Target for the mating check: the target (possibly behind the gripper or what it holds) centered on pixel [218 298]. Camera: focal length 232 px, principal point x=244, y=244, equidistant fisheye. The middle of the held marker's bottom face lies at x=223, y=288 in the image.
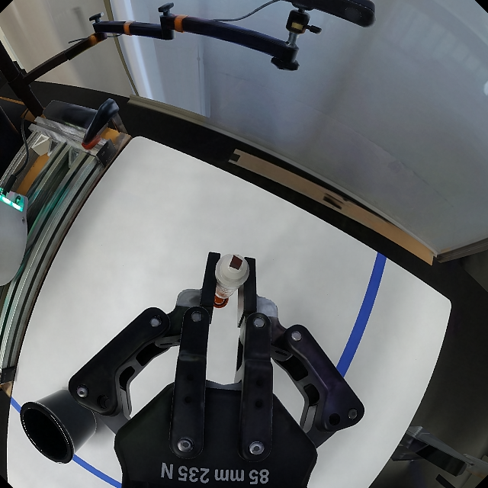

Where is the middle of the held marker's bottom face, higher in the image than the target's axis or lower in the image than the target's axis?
higher
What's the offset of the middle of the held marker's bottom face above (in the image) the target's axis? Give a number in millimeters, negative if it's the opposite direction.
9
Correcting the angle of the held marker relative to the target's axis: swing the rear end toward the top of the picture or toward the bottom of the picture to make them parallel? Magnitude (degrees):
3° down
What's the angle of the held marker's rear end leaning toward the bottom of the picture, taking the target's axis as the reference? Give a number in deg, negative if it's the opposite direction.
-3
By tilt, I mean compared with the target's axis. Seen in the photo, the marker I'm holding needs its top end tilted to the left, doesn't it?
Yes
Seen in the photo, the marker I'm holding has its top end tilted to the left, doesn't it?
No
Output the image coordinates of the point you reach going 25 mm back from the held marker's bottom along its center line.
x=225, y=285
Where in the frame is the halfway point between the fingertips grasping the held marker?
x=230, y=265
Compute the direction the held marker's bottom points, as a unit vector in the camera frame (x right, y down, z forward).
[-0.13, 0.29, 0.95]
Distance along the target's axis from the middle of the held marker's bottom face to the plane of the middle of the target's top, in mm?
Can't tell exactly from nearly end-on: about 0 to 10 mm. A side view would settle it.
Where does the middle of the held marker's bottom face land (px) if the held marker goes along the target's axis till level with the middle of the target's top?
x=223, y=288
